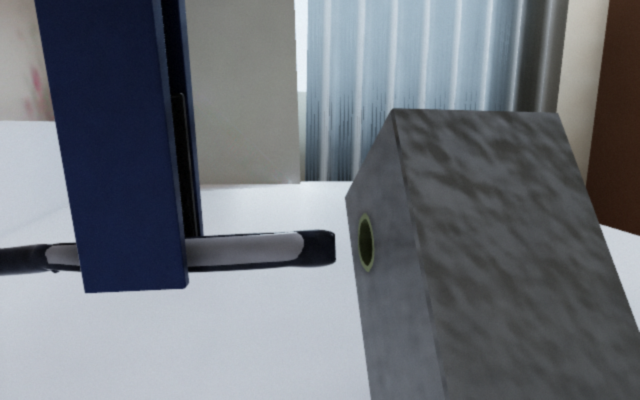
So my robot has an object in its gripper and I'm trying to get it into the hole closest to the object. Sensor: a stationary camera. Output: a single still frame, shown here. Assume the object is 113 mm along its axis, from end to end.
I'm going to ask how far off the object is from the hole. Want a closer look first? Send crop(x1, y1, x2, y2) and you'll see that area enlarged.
crop(170, 120, 400, 350)
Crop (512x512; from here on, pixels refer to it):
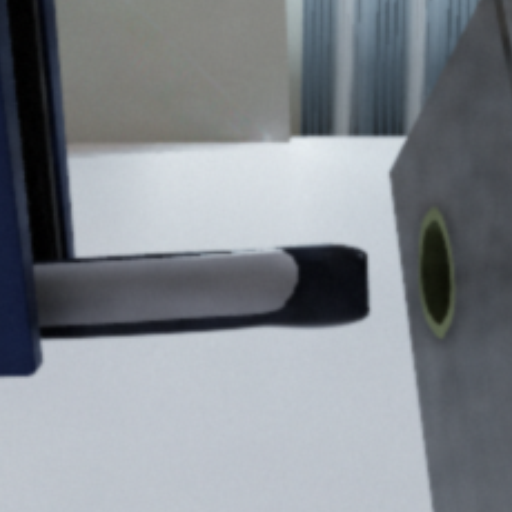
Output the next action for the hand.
Swing the object's rear end 13° to the near side, pivoting on its leading end. Move the object 1 mm toward the top of the picture and 6 mm to the near side. Then guide it straight in.
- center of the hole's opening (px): (435, 272)
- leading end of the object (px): (368, 283)
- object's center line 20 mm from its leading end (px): (211, 289)
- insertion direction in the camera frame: [0.98, -0.01, 0.20]
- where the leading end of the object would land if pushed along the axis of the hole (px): (422, 282)
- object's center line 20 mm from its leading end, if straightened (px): (209, 289)
